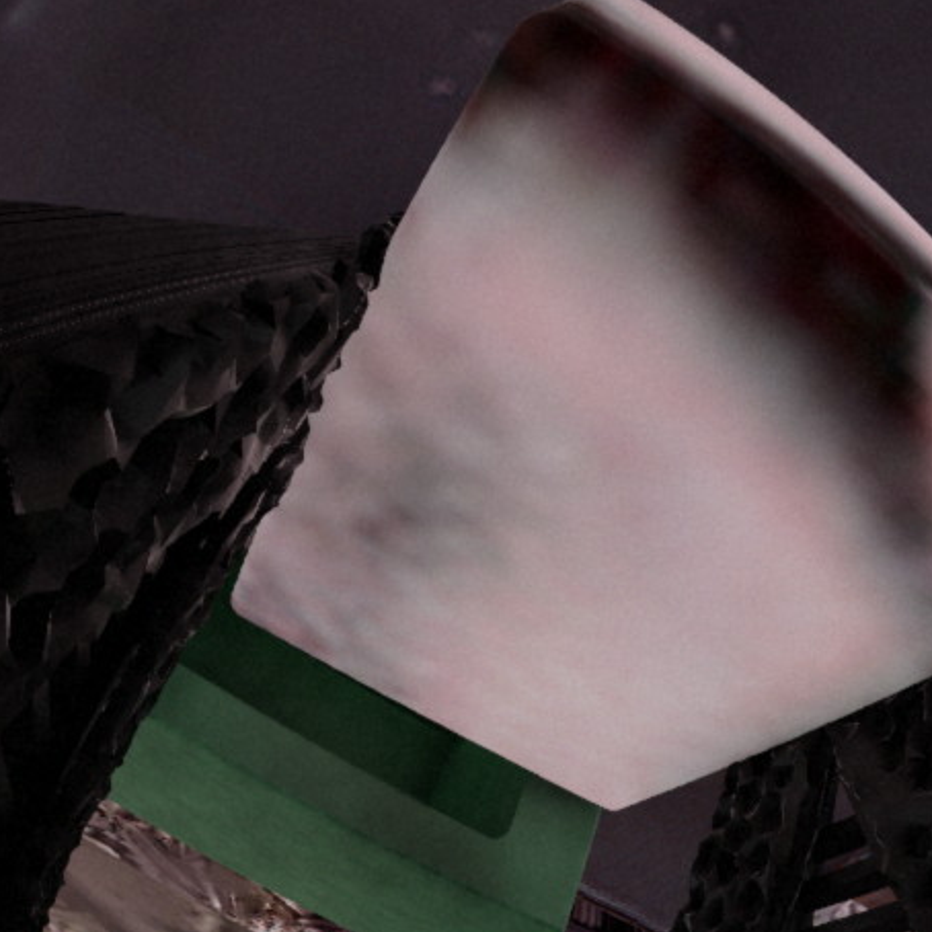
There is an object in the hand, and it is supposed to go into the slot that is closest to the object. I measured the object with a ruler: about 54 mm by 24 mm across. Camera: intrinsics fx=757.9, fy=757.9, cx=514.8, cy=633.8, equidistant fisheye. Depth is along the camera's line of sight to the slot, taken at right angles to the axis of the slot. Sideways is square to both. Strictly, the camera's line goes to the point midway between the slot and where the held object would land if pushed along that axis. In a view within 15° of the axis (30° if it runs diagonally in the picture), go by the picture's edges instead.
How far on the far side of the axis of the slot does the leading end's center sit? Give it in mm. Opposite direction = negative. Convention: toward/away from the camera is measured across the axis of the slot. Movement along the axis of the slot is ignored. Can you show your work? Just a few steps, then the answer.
Leading end at (460, 644), slot at (338, 630)
Gap along the axis ≈ 1.6 mm
Pushed straight in, it lands at (455, 649)
Its miss has a component of 63.6 px away from the camera
Scale that way ≈ 6.99 px/mm
Offset = 63.6 / 6.99 = 9.1 mm
Answer: 9.1
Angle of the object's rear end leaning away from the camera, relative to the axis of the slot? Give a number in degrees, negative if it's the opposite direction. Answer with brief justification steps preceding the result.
If it were straight, the object would be seen about 34° from end-on
It's seen about 36° from end-on
Its rear end leans 36 - 34 = 2° away from the camera, so its leading end points towards the camera
Answer: 2
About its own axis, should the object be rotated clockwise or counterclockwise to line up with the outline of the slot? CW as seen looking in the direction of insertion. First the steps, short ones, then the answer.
Across its leading end, its midline runs from (269, 535) to (630, 738)
Matched to the slot, that would run from (274, 528) to (629, 746)
So it's rolled about 3° counterclockwise
Answer: Clockwise
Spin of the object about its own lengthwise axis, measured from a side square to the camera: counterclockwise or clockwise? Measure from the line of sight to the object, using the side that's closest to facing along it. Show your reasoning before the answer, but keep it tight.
Across its leading end, its midline runs from (269, 535) to (630, 738)
Square to the camera, that would run from (318, 487) to (604, 798)
So it's rolled about 22° counterclockwise
Answer: Counterclockwise
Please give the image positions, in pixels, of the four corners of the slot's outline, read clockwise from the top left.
(199, 433), (568, 661), (503, 845), (69, 593)
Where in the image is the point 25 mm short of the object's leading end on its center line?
(568, 544)
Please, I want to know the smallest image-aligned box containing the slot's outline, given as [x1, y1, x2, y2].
[69, 433, 568, 845]
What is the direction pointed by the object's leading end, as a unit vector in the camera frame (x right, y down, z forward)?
[-0.48, 0.40, 0.78]
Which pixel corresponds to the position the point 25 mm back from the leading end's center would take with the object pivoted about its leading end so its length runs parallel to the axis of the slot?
(565, 546)
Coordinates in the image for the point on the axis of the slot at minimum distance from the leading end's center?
(342, 625)
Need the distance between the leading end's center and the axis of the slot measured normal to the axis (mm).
15.2
